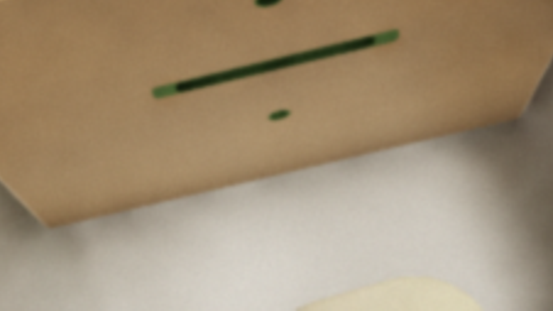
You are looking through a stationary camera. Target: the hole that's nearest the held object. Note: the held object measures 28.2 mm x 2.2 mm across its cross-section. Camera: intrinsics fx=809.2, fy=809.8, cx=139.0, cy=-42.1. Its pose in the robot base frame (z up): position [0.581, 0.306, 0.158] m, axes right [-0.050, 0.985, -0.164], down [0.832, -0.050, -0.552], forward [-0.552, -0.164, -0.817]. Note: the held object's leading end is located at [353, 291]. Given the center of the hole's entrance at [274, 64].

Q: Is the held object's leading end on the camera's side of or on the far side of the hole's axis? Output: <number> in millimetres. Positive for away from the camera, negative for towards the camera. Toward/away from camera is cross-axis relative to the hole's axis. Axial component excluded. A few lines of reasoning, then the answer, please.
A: Leading end at [353, 291], hole at [274, 64]
Gap along the axis ≈ 31.1 mm
Pushed straight in, it lands at [283, 69]
Its miss has a component of 7.2 px away from the camera
Scale that way ≈ 3.02 px/mm
Offset = 7.2 / 3.02 = 2.4 mm
Final answer: 2.4
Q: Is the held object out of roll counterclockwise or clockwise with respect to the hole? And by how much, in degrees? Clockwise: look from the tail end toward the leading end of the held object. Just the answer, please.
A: counterclockwise, 11 degrees
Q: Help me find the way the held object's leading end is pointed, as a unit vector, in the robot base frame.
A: [-0.97, -0.22, -0.12]
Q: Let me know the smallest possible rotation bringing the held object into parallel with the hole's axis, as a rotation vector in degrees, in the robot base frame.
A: [-1, 6, 0]
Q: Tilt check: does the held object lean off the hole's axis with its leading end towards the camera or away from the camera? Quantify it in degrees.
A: away, 7 degrees
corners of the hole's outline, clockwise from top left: [174, 83], [375, 35], [374, 45], [177, 92]
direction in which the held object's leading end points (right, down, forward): [-0.15, -0.73, 0.67]
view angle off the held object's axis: 73 degrees
